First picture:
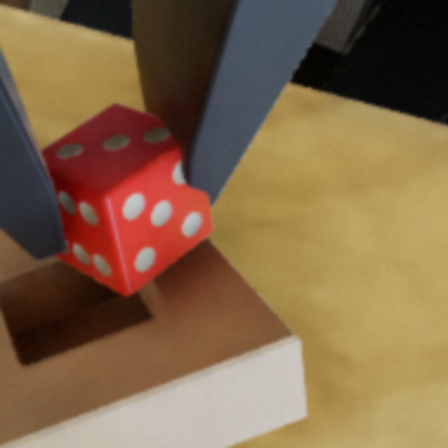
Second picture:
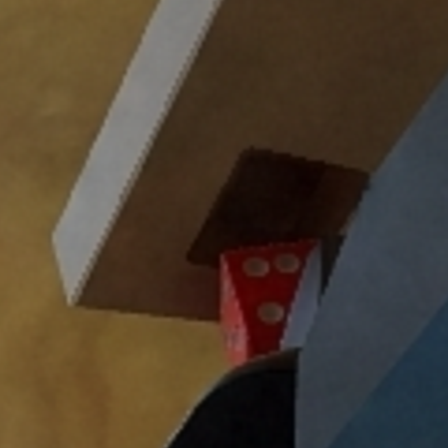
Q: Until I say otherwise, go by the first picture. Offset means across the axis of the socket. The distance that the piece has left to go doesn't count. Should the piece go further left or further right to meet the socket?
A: left
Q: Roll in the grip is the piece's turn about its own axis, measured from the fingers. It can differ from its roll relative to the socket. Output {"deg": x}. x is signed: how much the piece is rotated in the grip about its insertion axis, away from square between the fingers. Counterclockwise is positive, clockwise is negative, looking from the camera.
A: {"deg": 29}
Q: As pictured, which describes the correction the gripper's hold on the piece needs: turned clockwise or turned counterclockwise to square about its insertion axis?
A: It needs to be turned clockwise.
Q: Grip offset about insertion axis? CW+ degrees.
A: -29°
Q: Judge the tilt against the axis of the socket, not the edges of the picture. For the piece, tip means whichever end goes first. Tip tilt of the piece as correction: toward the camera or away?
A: As correction, the tip should be tilted 2° toward the camera.
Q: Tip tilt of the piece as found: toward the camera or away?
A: As found, the tip is tilted 2° away from the camera.
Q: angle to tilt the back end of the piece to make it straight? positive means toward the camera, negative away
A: -2°
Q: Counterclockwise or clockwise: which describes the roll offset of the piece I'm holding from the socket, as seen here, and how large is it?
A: Counterclockwise, 24°.
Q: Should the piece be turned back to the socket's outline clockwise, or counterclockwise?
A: clockwise
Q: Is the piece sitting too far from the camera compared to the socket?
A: Yes
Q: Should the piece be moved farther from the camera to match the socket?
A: No
